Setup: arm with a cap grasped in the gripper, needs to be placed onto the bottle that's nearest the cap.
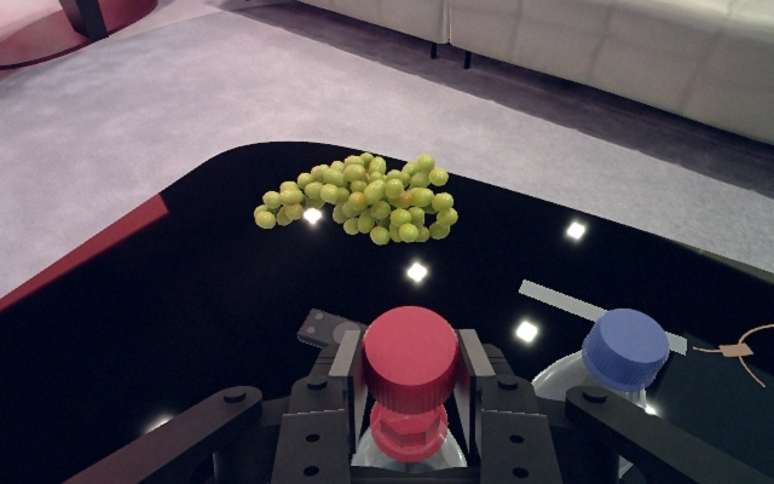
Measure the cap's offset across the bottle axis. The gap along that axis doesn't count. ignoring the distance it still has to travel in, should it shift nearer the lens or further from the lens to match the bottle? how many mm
further from the lens, 4.6 mm
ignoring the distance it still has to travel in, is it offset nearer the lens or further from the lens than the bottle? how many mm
nearer the lens, 4.6 mm
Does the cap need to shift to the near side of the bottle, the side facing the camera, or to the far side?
far
